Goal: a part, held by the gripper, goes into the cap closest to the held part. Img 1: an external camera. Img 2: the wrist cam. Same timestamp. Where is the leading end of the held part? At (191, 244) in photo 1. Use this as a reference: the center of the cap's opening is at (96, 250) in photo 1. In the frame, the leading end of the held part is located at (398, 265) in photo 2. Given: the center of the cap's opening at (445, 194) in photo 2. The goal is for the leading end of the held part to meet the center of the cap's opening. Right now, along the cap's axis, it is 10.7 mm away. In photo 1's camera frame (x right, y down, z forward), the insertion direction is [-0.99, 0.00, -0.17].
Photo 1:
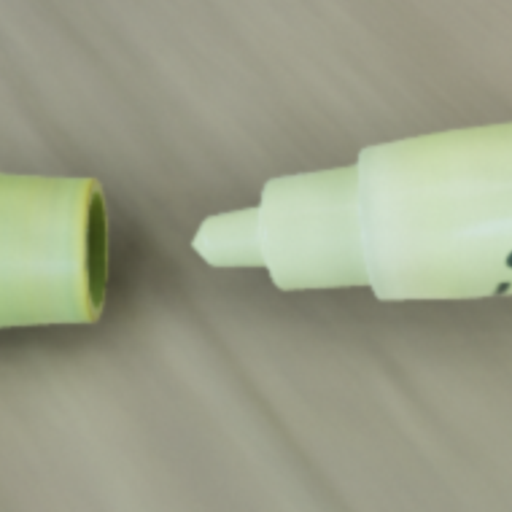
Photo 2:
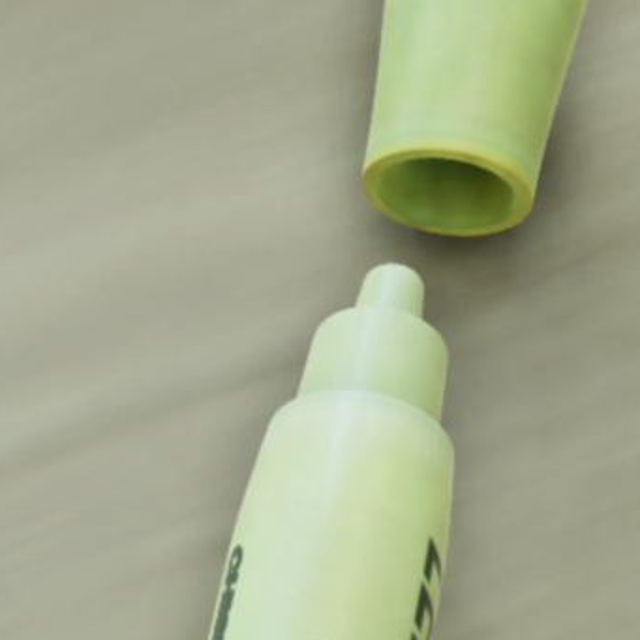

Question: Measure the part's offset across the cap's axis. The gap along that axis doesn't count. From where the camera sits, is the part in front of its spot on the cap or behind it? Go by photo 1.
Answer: in front
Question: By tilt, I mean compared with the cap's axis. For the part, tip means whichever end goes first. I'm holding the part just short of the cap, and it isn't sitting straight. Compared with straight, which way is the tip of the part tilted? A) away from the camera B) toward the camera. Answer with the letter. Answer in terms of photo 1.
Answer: A
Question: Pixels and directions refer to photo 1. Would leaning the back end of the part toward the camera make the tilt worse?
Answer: Yes
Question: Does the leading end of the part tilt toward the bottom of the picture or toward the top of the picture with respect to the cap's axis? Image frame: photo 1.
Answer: down
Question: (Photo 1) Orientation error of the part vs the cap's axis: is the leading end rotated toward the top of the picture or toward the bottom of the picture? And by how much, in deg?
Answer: down, 6°
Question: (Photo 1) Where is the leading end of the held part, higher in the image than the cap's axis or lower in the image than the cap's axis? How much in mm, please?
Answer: higher, 0.6 mm
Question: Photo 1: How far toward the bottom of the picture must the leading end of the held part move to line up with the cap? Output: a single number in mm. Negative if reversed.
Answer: +0.6
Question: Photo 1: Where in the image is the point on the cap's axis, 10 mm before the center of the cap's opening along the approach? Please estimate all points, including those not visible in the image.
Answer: (191, 249)
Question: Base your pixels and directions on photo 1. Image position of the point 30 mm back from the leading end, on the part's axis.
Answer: (474, 212)
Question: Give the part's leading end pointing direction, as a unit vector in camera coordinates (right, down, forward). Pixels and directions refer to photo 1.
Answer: [-0.99, 0.11, 0.03]
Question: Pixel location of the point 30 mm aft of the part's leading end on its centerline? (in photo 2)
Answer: (337, 555)
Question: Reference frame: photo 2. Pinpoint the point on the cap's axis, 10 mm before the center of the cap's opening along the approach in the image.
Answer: (425, 296)
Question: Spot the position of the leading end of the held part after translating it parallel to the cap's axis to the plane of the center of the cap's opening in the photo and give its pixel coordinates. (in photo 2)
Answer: (420, 153)
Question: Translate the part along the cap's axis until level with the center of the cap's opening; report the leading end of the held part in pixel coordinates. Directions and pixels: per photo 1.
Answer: (85, 244)
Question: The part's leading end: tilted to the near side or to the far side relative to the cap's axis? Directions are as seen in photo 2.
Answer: far side
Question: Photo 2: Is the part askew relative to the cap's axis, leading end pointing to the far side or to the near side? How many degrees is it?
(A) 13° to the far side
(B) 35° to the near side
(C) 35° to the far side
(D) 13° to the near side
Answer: A
